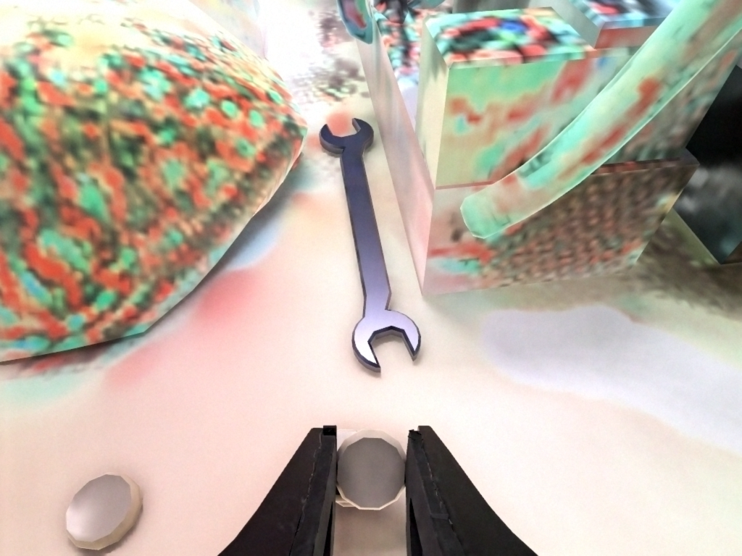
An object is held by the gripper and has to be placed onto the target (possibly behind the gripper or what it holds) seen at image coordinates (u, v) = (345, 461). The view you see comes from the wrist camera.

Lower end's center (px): (370, 465)
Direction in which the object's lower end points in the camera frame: [-0.01, 0.11, 0.99]
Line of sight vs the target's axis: 17.8°
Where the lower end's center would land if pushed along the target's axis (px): (371, 473)
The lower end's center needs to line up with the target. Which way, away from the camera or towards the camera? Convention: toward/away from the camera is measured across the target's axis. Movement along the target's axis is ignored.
Away
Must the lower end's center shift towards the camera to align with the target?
No
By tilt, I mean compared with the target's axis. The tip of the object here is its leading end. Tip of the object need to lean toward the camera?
Yes
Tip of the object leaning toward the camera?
No
